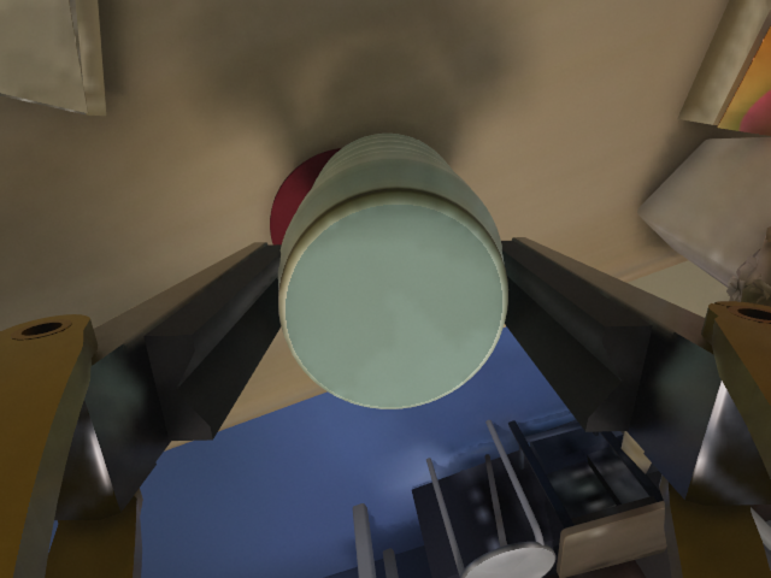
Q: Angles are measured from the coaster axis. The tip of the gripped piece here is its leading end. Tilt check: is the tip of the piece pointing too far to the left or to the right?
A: right

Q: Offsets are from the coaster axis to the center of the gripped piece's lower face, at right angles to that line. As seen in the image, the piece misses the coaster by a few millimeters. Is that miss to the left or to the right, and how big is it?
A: To the right, 18 mm

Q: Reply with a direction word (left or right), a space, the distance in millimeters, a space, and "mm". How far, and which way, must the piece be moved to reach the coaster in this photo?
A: left 18 mm

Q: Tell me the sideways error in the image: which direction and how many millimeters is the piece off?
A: Right, 18 mm

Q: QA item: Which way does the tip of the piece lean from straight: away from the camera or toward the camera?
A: The tip leans 9.8° away from the camera.

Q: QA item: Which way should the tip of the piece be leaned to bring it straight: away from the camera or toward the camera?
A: The tip should be leaned 9.8° toward the camera.

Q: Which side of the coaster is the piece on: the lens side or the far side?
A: the lens side
